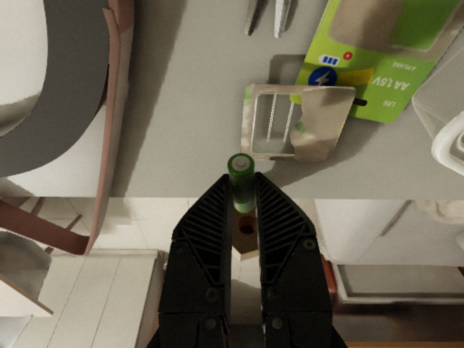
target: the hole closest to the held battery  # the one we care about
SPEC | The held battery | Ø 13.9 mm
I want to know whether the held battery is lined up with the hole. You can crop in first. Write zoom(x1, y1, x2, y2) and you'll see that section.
zoom(200, 160, 310, 270)
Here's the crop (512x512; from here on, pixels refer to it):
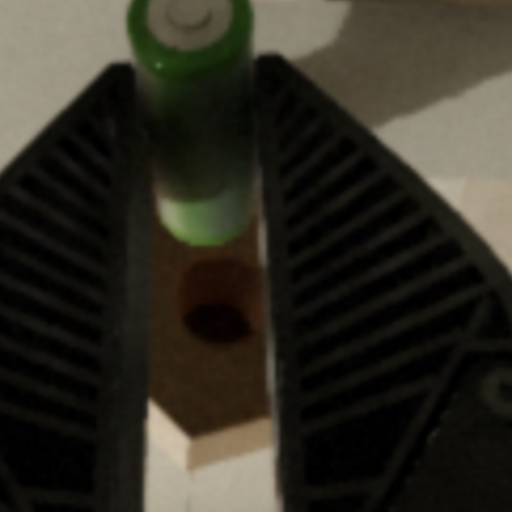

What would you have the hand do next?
Tilt the held battery's rear end 4.4° right and 4.5° to the near side, pivoting on its leading end. Move the held battery 4 mm right and 4 mm to the near side. Then guide it straight in.

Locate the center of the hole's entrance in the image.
(221, 299)

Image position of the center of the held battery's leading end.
(206, 203)

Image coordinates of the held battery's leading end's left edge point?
(158, 198)

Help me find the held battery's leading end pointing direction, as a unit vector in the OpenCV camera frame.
[0.08, 0.52, 0.85]

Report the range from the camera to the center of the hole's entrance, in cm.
20.4 cm

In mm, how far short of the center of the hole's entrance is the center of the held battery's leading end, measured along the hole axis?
Unclear from this far: roughly 30 to 51 mm. A closer look would help.

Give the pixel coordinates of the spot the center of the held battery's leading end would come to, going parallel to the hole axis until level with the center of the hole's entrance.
(201, 271)

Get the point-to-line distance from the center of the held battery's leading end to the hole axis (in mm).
6
